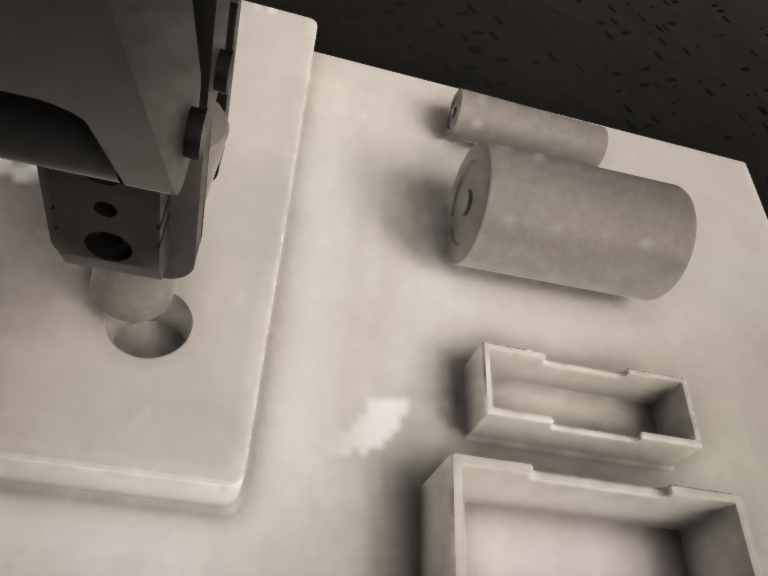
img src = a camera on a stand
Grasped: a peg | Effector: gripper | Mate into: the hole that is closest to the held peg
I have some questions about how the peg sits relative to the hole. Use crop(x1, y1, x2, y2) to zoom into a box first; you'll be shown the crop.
crop(60, 190, 260, 390)
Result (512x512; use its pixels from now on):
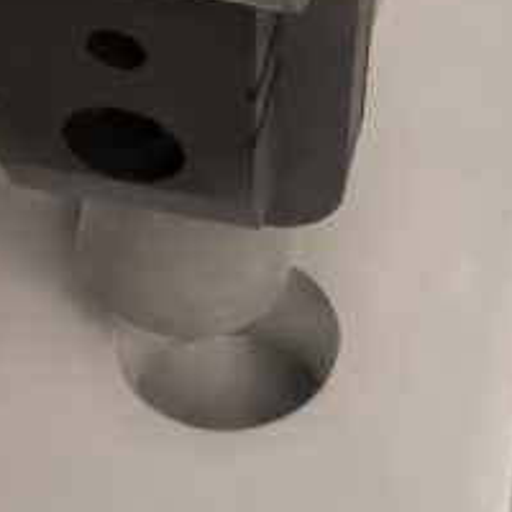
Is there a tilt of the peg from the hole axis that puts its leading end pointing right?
No
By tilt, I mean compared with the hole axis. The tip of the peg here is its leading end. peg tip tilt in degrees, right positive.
-9
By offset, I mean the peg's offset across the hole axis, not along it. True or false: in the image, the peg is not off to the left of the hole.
False
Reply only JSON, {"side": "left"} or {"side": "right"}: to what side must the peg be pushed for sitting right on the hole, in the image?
{"side": "right"}
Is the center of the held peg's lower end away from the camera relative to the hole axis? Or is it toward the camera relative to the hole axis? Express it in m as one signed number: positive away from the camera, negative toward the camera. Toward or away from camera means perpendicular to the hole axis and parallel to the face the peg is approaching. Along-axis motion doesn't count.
0.006
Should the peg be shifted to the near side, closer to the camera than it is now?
Yes
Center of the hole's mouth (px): [229, 335]
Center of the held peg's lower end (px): [185, 254]
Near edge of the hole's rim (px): [232, 428]
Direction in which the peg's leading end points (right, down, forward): [-0.41, 0.54, 0.74]
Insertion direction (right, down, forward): [-0.27, 0.56, 0.78]
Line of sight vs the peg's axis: 34°
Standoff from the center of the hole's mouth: 0.002 m
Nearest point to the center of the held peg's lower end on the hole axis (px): [229, 321]
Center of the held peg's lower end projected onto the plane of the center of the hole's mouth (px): [185, 269]
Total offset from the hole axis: 0.007 m
